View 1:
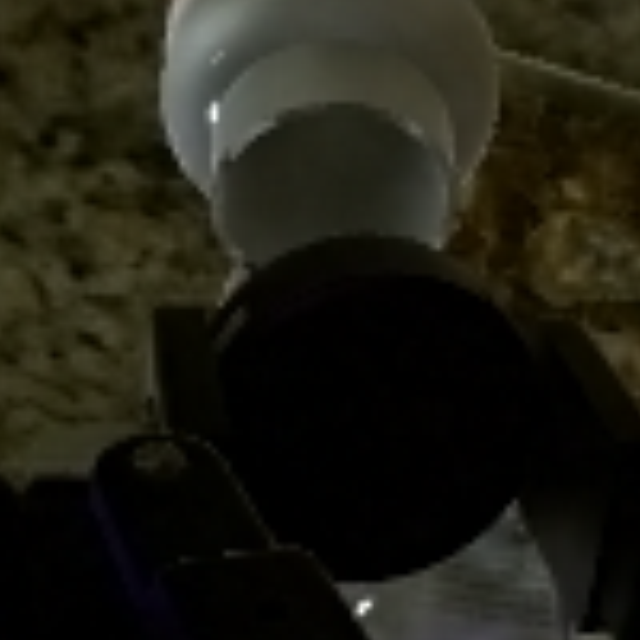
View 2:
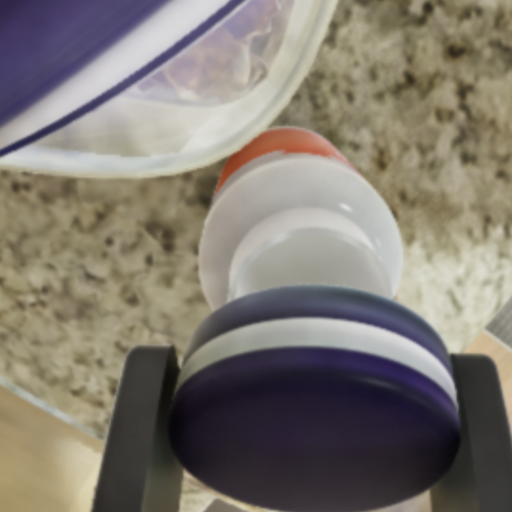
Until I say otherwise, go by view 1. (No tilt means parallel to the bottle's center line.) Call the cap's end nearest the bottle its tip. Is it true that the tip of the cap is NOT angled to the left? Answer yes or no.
no
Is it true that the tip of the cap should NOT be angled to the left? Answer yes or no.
yes
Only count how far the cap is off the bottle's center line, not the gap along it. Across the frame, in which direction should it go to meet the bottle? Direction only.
left
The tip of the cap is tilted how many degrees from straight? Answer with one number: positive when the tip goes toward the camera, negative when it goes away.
-19°
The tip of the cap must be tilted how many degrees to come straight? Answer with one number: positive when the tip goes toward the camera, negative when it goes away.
+19°
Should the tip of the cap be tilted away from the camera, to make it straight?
No
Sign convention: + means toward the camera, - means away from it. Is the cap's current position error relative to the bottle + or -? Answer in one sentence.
The error is -.
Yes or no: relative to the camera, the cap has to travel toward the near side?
Yes
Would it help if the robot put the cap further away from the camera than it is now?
No
